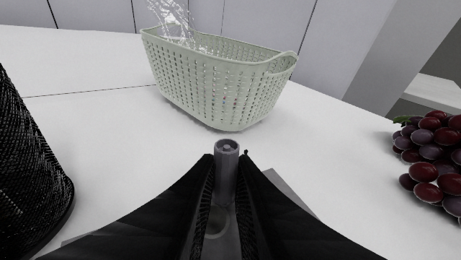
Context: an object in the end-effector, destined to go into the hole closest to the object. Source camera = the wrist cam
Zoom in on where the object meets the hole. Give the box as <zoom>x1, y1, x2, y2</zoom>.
<zoom>150, 100, 310, 260</zoom>
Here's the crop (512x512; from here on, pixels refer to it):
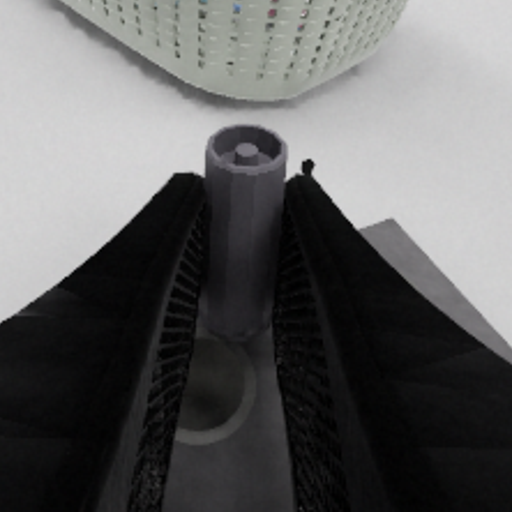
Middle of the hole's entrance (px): (199, 381)
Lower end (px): (236, 305)
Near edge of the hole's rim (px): (188, 430)
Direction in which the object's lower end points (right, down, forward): [-0.06, 0.86, 0.50]
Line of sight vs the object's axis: 38 degrees
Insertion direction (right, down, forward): [-0.15, 0.82, 0.55]
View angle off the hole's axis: 28 degrees
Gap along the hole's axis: 9.5 mm
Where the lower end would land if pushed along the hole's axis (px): (230, 335)
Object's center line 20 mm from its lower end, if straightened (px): (252, 232)
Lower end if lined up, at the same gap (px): (204, 351)
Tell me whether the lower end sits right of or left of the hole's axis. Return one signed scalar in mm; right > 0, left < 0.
4.1
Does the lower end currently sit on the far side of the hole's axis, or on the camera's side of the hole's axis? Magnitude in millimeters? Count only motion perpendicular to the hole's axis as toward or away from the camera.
9.9 mm to the far side
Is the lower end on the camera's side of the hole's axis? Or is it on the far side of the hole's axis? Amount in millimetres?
9.9 mm to the far side
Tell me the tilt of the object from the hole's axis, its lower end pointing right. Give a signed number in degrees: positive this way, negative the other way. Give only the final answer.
5
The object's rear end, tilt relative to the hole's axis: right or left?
Left
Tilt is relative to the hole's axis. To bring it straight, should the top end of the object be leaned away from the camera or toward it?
Lean it 3 degrees toward the camera.
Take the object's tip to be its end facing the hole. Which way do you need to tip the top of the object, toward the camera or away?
toward
